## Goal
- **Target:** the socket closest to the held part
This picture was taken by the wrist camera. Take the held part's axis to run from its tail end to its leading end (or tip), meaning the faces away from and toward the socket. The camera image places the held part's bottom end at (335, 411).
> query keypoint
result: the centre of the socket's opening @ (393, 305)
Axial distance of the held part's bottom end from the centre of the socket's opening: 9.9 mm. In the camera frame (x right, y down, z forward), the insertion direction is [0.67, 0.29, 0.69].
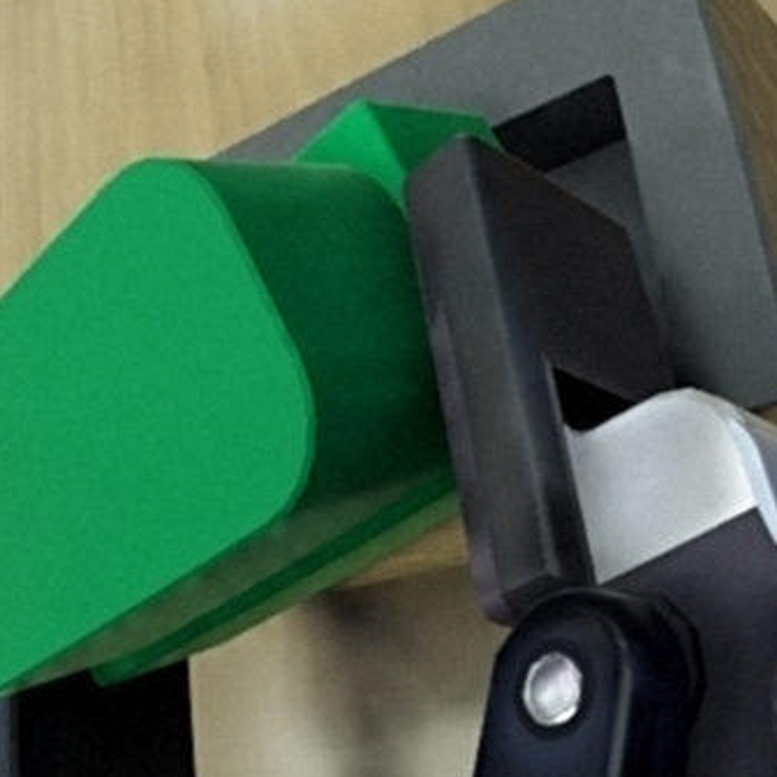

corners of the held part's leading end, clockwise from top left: (113, 417), (479, 109), (647, 396), (218, 646)
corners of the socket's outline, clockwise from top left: (194, 265), (612, 71), (674, 360), (203, 501)
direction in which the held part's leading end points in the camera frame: [0.64, -0.01, 0.77]
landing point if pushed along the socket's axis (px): (393, 427)
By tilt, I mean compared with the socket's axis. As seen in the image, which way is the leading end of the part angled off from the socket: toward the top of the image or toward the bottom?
top
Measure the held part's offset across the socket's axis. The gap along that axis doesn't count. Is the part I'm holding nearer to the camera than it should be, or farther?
It's nearer than it should be.
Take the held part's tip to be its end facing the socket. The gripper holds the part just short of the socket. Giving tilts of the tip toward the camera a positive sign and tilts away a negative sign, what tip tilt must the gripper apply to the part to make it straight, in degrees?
+7°
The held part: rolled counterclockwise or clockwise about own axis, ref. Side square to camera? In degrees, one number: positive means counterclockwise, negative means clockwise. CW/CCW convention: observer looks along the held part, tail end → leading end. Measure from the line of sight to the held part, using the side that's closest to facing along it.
18
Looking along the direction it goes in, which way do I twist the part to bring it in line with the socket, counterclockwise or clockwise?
Twist it 13° clockwise.
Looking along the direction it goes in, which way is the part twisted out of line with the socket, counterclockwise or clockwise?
It's twisted 13° counterclockwise out of line.
